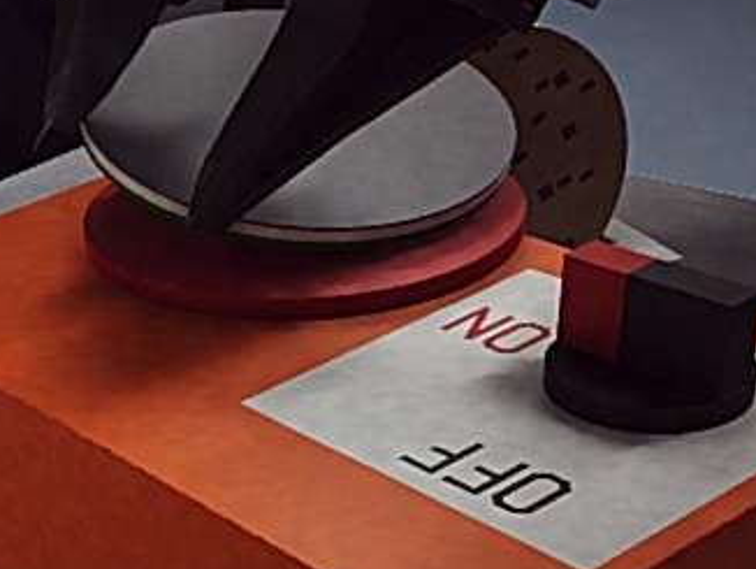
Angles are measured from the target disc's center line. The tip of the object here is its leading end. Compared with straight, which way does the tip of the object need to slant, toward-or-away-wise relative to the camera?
Toward the camera

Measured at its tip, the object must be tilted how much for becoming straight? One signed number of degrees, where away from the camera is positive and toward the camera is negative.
-10°

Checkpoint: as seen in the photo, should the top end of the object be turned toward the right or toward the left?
left

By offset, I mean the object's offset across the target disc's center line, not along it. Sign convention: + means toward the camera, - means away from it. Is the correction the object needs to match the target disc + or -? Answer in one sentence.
The correction is +.

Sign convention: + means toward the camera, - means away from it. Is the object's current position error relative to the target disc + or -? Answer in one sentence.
The error is -.

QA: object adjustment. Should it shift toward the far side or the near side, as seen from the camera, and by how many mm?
Near side, 15.7 mm

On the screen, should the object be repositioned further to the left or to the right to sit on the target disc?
It should be repositioned further to the right.
